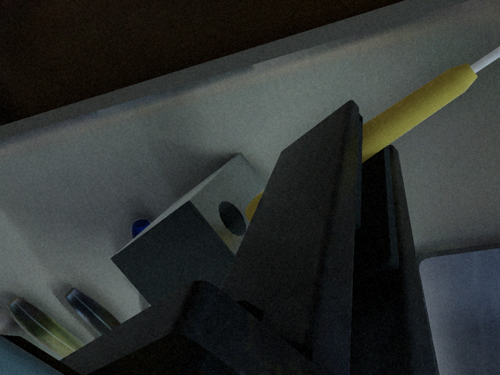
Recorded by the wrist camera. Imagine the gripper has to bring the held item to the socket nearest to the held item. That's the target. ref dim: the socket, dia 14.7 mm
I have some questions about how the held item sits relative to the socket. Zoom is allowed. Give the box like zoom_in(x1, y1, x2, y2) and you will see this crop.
zoom_in(190, 170, 290, 270)
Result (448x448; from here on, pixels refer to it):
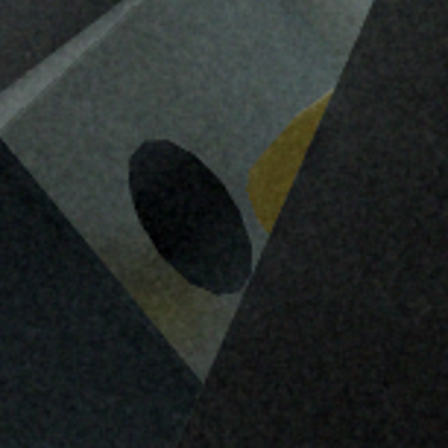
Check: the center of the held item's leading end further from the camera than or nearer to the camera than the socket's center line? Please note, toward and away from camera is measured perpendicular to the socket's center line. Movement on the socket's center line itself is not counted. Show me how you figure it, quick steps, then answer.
Leading end at (272, 216), socket at (191, 216)
Gap along the axis ≈ 4.2 mm
Pushed straight in, it lands at (235, 239)
Its miss has a component of 24.2 px further from the camera
Scale that way ≈ 6.18 px/mm
Offset = 24.2 / 6.18 = 3.9 mm
Final answer: Further
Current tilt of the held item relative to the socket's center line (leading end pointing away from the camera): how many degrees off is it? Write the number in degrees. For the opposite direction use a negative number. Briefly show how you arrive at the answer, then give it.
If it were straight, the held item would be seen about 61° from end-on
It's seen about 54° from end-on
Its tail end leans 61 - 54 = 7° nearer to the camera, so its leading end points further from the camera
Final answer: 7
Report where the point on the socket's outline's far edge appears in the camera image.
(229, 192)
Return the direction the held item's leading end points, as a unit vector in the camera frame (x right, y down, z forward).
[-0.67, 0.49, 0.55]
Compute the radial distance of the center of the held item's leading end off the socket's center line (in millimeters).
5.3 mm
